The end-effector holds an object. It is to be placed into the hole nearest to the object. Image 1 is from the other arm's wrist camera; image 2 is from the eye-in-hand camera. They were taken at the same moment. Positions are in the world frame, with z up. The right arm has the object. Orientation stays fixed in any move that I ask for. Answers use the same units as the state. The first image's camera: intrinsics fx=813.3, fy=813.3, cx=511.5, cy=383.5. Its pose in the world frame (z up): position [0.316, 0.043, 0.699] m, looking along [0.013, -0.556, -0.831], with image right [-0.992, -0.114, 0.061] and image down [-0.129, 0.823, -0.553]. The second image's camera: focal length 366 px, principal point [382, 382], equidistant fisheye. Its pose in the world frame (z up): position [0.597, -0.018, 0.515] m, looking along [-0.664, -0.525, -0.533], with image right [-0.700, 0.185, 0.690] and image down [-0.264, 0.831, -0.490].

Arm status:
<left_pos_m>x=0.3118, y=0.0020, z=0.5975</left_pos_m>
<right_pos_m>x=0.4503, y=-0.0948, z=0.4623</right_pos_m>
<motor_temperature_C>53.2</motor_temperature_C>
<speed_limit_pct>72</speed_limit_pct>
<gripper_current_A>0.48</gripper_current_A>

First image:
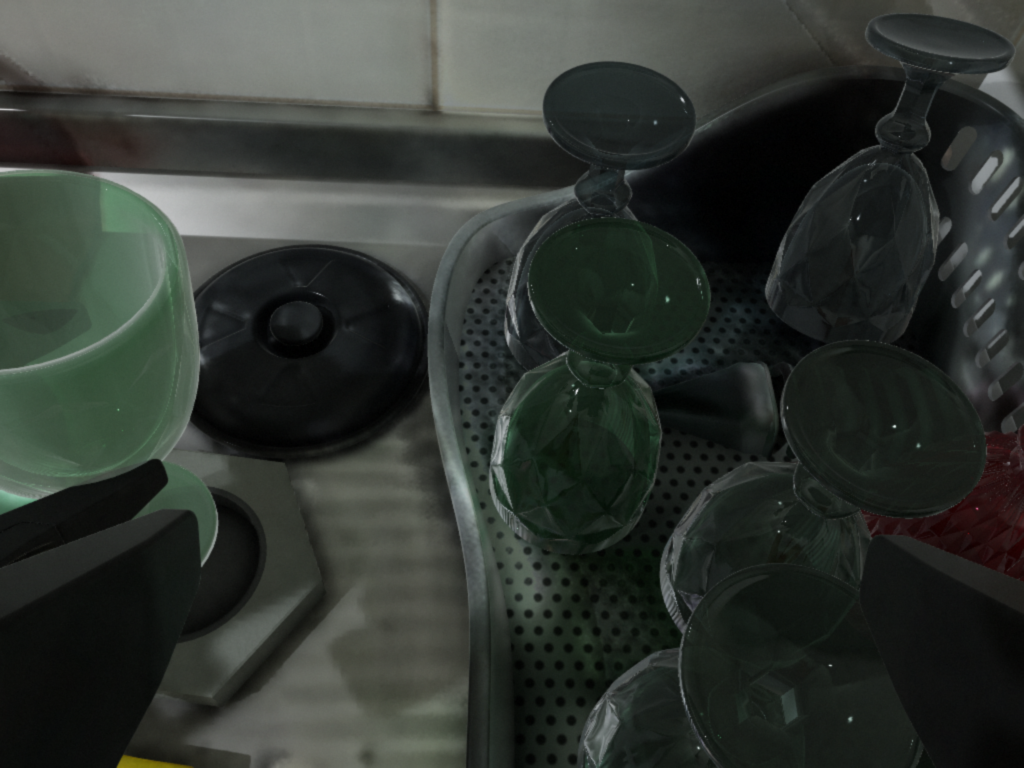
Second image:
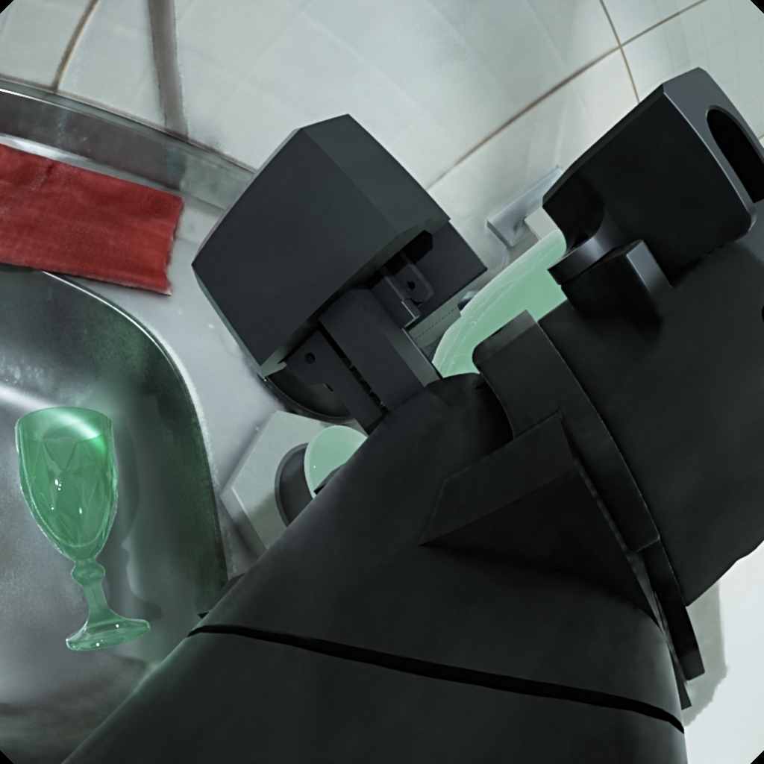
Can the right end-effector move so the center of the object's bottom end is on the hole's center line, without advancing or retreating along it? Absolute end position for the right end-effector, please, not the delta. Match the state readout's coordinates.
x=0.4414, y=-0.0972, z=0.4623
